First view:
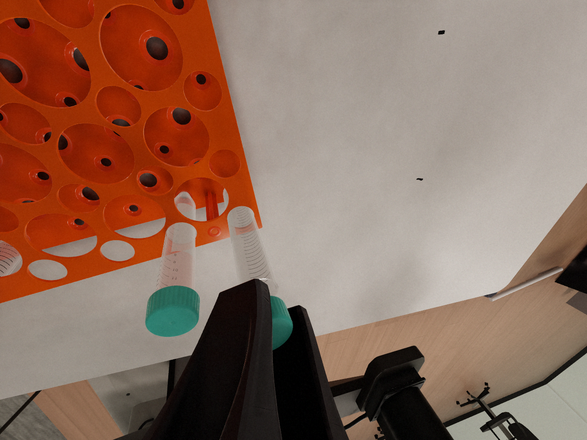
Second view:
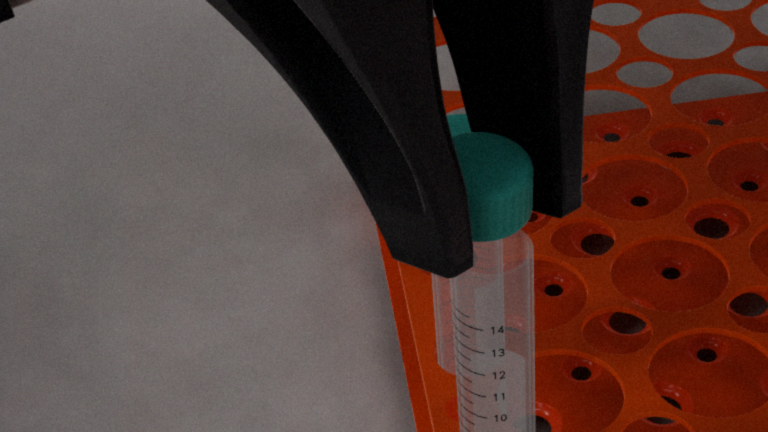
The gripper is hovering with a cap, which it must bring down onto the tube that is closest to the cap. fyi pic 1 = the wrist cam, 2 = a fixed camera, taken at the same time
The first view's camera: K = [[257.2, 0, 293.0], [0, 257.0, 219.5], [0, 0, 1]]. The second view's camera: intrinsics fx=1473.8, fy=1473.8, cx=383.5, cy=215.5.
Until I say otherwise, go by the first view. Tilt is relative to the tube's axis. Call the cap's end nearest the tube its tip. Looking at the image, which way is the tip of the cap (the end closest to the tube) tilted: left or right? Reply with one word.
left
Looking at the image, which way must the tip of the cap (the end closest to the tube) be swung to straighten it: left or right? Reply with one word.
right
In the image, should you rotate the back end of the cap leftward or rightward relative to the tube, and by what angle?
Leftward, 5°
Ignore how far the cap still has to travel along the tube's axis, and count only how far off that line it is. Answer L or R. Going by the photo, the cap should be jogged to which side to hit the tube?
R
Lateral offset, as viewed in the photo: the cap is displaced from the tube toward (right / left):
Left
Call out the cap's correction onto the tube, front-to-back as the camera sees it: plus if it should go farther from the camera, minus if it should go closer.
-2.0 mm
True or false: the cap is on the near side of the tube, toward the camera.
False
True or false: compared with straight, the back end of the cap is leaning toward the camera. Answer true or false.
true
